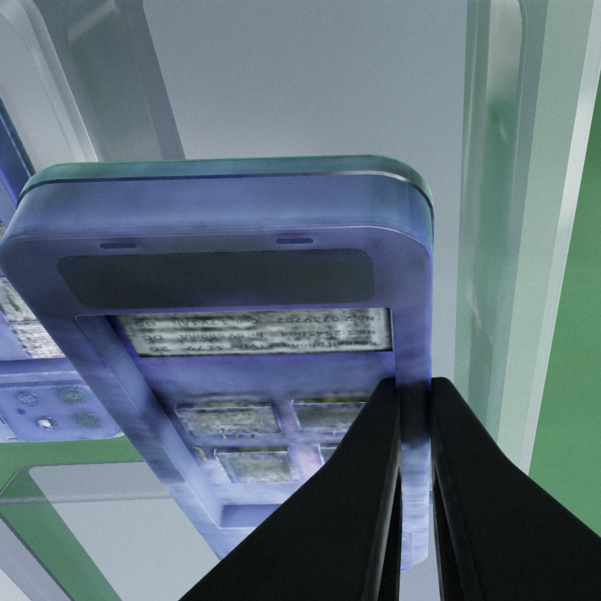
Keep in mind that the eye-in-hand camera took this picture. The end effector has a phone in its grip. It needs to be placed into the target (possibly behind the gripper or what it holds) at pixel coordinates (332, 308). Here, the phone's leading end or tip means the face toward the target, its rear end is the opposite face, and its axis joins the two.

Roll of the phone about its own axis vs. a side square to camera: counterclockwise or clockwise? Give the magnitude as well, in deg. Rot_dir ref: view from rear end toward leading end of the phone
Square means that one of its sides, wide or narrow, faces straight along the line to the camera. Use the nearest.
10.3 degrees counterclockwise

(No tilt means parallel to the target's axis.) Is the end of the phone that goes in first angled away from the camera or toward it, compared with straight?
toward

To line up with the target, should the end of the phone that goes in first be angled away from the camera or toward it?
away

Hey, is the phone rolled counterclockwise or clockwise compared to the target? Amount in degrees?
0.2 degrees clockwise

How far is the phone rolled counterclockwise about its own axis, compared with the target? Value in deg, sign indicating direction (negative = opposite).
-0.2

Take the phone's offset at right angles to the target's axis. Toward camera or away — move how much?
5.0 mm away from the camera.

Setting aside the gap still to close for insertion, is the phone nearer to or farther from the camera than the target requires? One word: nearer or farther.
nearer
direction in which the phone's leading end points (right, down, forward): [-0.02, -0.78, 0.62]
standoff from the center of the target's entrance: 34.5 mm
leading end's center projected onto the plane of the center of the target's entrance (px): [317, 292]
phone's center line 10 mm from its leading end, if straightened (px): [302, 444]
